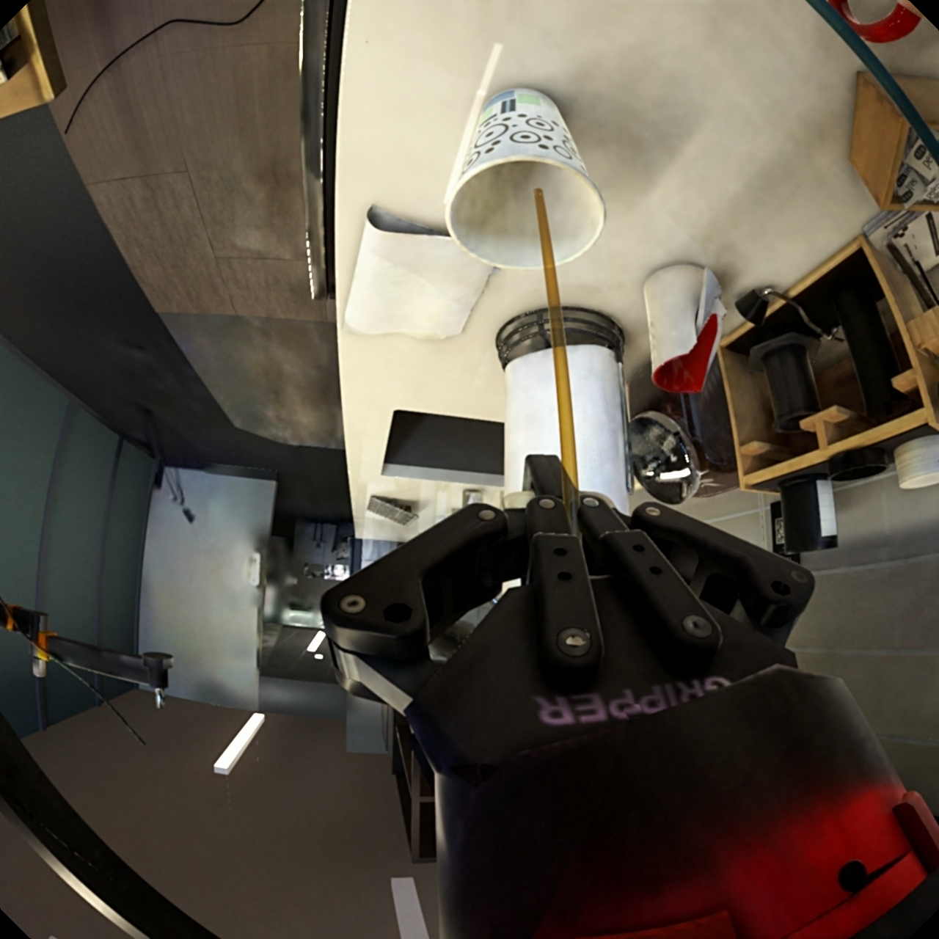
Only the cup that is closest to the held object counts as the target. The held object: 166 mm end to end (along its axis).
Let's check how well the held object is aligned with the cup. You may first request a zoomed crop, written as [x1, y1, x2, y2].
[280, 0, 730, 450]
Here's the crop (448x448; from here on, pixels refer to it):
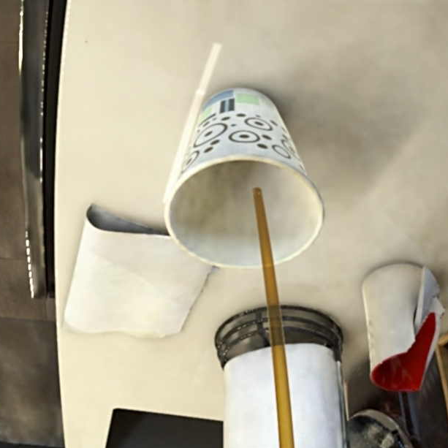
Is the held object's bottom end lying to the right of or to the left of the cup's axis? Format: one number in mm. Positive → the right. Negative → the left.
+7.0
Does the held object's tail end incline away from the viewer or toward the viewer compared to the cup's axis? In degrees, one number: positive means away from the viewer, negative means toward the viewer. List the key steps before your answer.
If it were straight, the held object would be seen about 39° from end-on
It's seen about 35° from end-on
Its tail end leans 39 - 35 = 4° toward the viewer, so its leading end points away from the viewer
So: -4
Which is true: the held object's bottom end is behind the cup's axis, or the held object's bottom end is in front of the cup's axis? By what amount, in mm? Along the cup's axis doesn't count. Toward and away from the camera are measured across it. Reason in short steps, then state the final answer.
Leading end at (256, 190), cup at (245, 219)
Gap along the axis ≈ 16.5 mm
Pushed straight in, it lands at (255, 170)
Its miss has a component of 48.6 px toward the viewer
Scale that way ≈ 1.4 px/mm
Offset = 48.6 / 1.4 = 34.7 mm
So: In front, 34.7 mm
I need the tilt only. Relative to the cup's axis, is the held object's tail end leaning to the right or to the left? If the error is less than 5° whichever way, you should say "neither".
neither
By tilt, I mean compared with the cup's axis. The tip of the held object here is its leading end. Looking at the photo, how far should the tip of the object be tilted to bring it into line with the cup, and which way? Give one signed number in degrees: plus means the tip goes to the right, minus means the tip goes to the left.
2°
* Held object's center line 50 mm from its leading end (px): (267, 259)
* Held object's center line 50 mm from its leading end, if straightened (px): (263, 266)
